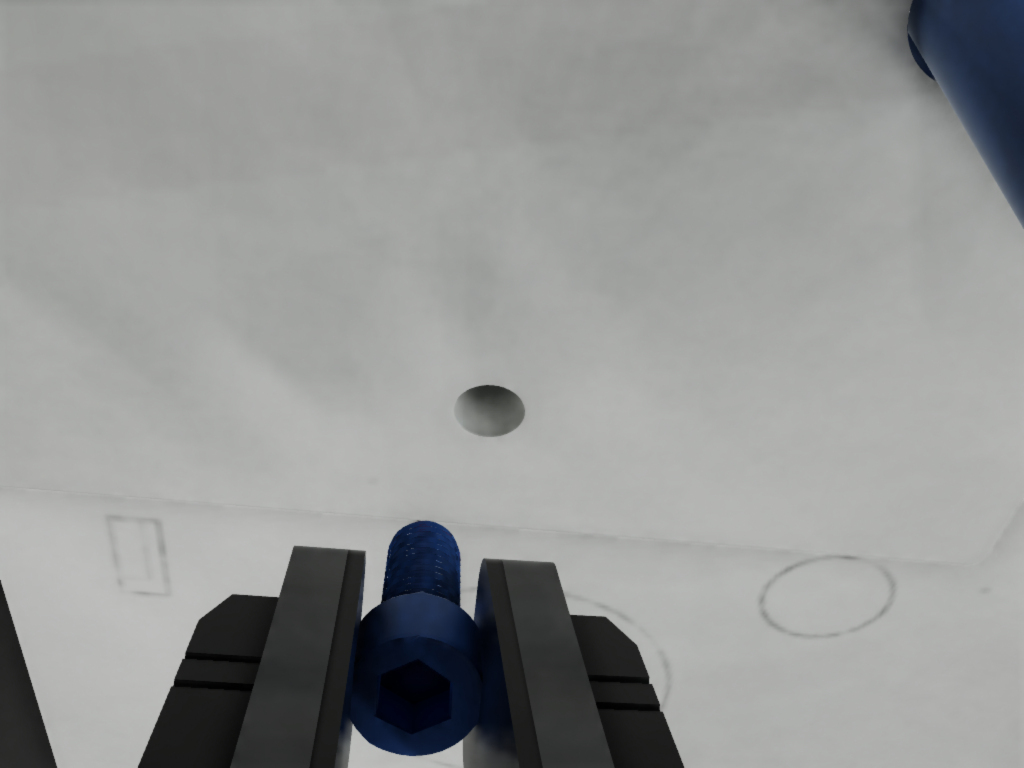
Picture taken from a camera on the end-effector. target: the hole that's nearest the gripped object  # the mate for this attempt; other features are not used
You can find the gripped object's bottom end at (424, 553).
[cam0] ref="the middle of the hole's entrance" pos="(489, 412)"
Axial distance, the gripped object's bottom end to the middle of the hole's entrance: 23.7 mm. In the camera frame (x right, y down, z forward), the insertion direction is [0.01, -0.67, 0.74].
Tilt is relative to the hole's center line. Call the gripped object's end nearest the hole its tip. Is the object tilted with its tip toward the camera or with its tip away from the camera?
It's tilted 24° with its tip away from the camera.
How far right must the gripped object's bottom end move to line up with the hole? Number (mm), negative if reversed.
7
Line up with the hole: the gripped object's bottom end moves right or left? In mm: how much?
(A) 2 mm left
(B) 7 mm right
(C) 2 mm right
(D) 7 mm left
B
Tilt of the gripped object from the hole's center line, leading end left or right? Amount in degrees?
Left, 1°
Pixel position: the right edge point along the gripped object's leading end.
(460, 555)
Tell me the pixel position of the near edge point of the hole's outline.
(491, 386)
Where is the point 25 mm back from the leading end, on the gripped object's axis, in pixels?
(415, 678)
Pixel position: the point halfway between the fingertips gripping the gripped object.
(415, 680)
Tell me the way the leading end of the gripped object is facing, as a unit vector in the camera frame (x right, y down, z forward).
[-0.04, -0.31, 0.95]
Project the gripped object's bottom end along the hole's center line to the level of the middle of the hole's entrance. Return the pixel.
(436, 409)
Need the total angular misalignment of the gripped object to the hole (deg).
24°
